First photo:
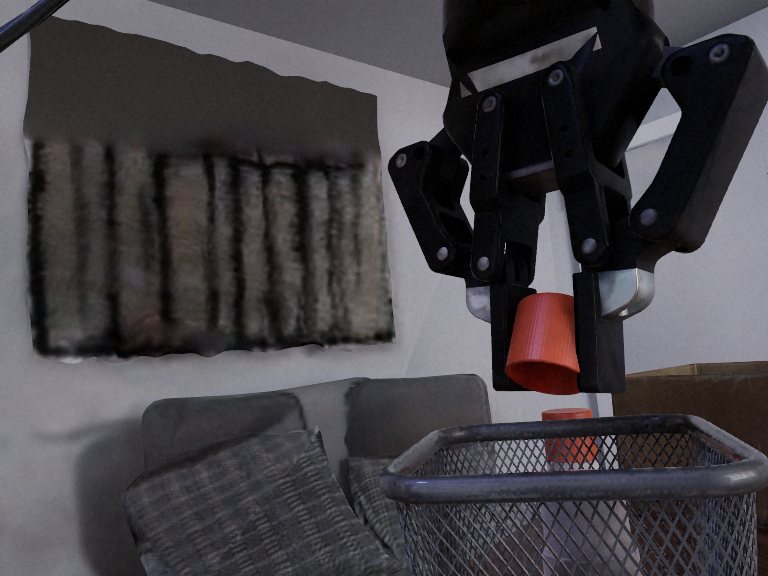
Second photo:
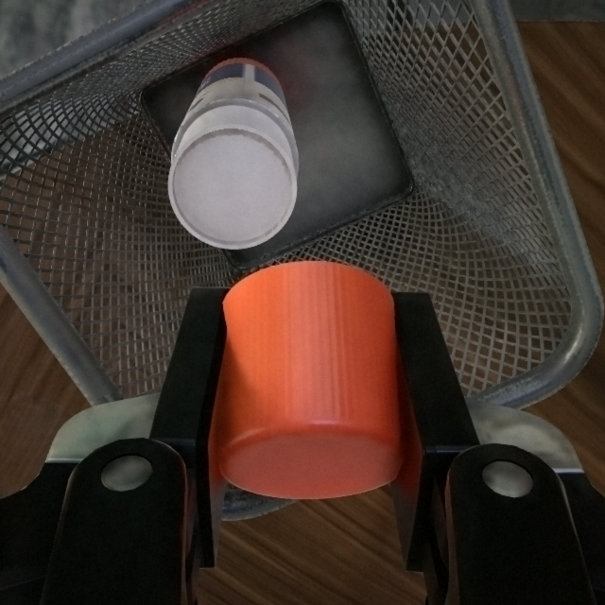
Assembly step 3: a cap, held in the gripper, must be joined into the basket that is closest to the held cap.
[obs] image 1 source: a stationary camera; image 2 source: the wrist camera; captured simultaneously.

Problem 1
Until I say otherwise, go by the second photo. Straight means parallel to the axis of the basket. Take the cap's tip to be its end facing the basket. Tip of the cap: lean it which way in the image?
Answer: Left
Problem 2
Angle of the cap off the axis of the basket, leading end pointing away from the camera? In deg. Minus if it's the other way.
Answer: -30
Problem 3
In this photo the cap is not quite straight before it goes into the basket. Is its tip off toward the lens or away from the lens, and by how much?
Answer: Toward the lens, 30°
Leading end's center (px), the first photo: [546, 378]
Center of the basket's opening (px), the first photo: [555, 442]
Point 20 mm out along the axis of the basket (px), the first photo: [548, 379]
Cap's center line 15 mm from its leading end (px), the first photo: [552, 337]
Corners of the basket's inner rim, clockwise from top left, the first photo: [380, 476], [443, 428], [681, 417], [762, 466]
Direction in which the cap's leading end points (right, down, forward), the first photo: [-0.27, 0.84, -0.47]
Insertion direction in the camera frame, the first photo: [0.08, 0.99, -0.12]
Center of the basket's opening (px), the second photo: [298, 262]
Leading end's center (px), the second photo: [307, 312]
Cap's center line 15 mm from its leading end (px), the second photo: [311, 399]
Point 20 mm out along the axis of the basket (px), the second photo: [302, 311]
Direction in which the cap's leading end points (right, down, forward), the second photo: [-0.03, -0.82, 0.57]
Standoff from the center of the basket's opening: 20 mm
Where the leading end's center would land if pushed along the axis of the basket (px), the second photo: [302, 263]
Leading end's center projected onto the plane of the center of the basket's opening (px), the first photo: [553, 441]
